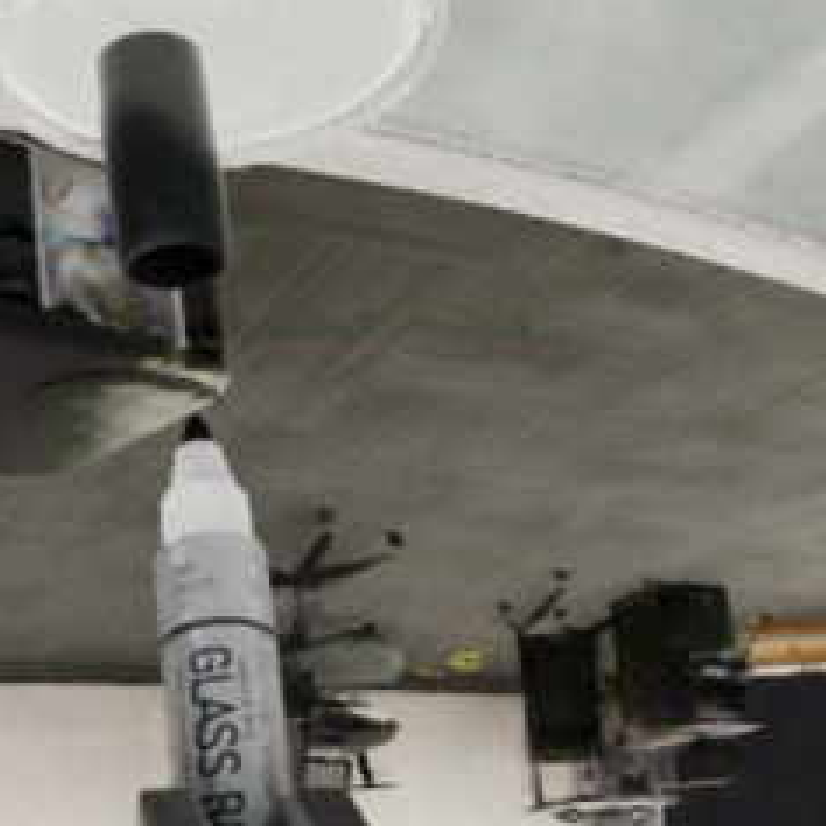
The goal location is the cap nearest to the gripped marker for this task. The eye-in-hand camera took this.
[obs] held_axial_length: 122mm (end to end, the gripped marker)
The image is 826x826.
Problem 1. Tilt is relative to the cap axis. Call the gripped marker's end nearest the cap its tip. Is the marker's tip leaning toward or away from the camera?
It's leaning away from the camera.
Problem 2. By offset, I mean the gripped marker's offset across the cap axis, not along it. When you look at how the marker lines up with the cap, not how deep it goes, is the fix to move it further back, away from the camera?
No
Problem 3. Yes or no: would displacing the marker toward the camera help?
Yes
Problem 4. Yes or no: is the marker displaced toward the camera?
No
